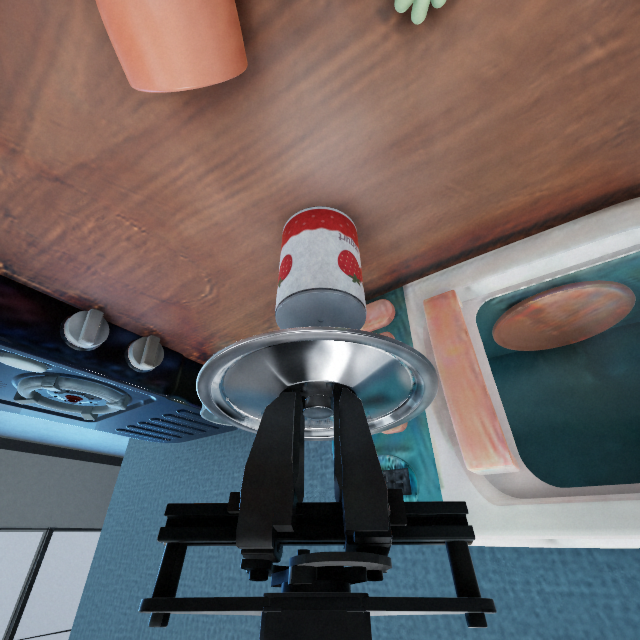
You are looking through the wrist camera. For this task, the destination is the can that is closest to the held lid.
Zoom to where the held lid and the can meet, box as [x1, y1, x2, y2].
[150, 220, 430, 500]
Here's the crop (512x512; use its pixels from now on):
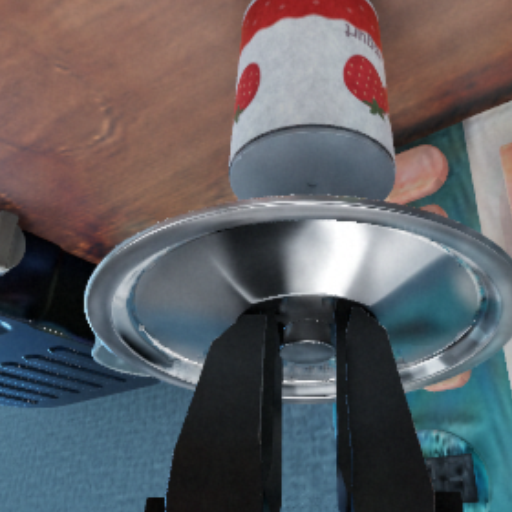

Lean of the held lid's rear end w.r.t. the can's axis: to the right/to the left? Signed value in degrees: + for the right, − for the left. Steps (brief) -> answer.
Leading end at (307, 315)
10 mm back along its center line: (307, 355)
If it were straight, that would be at (307, 357)
The difference has a component of 0.1 px to the right
At about 4.42 px/mm, that's 0.1 / 4.42 = 0.0 mm
Its rear end leans asin(0.0 / 10) = 0° that way
So: 0

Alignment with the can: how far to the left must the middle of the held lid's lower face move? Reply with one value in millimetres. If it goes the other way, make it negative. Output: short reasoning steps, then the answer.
Leading end at (307, 315), can at (312, 184)
Gap along the axis ≈ 36.4 mm
Pushed straight on, it lands at (306, 186)
Its miss has a component of 6.0 px to the left
Scale that way ≈ 3.71 px/mm
Offset = 6.0 / 3.71 = 1.6 mm
So: -1.6

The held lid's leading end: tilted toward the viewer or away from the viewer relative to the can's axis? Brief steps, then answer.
If it were straight, the held lid would be seen about 69° from end-on
It's seen about 63° from end-on
Its rear end leans 69 - 63 = 6° toward the viewer, so its leading end points away from the viewer
So: away
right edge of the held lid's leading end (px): (486, 313)
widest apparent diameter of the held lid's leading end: 368 px
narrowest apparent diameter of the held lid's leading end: 174 px
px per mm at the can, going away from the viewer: 2.0
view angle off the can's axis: 57°
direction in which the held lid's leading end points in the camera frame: [-0.01, -0.77, 0.63]
